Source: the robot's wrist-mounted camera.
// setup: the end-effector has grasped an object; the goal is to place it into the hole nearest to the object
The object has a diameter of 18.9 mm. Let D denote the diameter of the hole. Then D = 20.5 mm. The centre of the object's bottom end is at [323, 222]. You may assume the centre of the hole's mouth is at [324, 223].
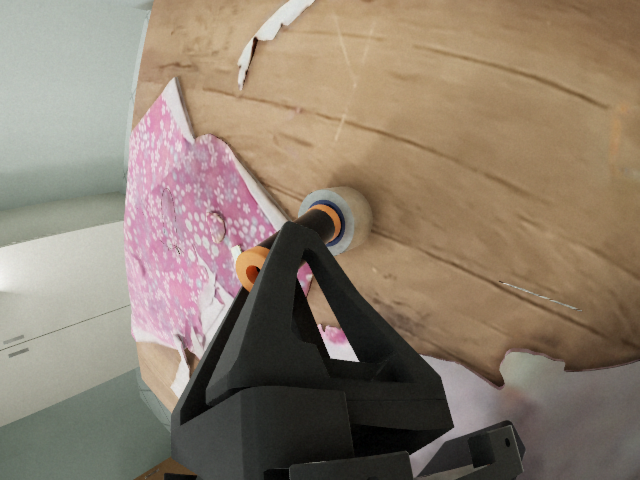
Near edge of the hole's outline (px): [341, 218]
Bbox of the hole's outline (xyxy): [307, 203, 342, 243]
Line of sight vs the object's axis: 33 deg
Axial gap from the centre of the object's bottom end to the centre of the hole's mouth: 3.0 mm
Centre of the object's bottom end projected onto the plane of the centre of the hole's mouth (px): [326, 221]
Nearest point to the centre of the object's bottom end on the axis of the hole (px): [321, 224]
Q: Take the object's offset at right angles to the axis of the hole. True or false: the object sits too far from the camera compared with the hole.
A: False
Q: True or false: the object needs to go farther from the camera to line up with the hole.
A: True
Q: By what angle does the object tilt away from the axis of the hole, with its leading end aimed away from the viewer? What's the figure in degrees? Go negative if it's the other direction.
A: +4
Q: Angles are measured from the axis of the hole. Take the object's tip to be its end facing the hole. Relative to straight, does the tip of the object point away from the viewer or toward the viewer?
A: away
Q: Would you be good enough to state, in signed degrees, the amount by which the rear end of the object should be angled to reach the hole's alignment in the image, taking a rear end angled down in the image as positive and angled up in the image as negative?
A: -12°
